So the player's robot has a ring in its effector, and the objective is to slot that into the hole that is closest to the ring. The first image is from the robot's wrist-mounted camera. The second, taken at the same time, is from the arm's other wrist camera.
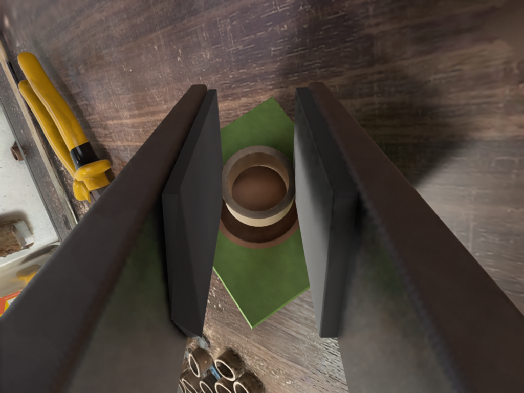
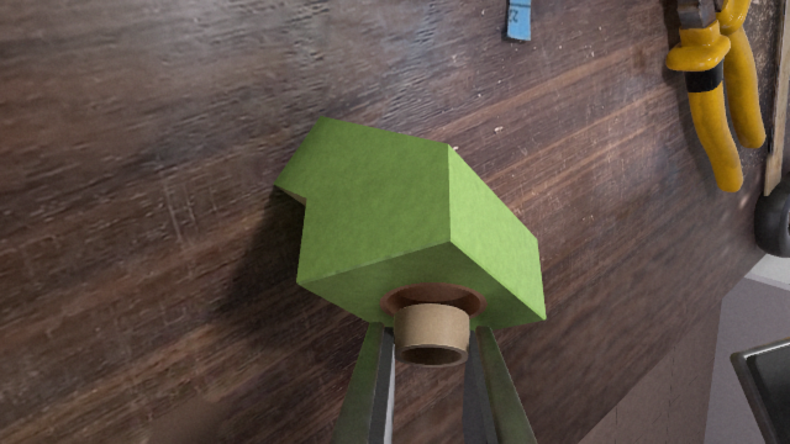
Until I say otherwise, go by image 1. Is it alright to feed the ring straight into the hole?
Yes. It's lined up and straight, so push it straight in.
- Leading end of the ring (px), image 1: (259, 192)
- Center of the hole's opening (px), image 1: (258, 199)
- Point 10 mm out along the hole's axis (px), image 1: (256, 191)
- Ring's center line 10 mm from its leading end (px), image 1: (258, 182)
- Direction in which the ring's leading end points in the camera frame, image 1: [0.01, 0.26, 0.97]
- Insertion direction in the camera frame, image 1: [0.02, 0.23, 0.97]
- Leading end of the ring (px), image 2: (431, 317)
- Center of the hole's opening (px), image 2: (433, 305)
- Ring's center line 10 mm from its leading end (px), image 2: (431, 353)
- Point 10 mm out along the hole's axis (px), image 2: (433, 340)
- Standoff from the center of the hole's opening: 0.29 cm
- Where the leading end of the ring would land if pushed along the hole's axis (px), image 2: (431, 307)
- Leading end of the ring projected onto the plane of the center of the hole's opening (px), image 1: (259, 194)
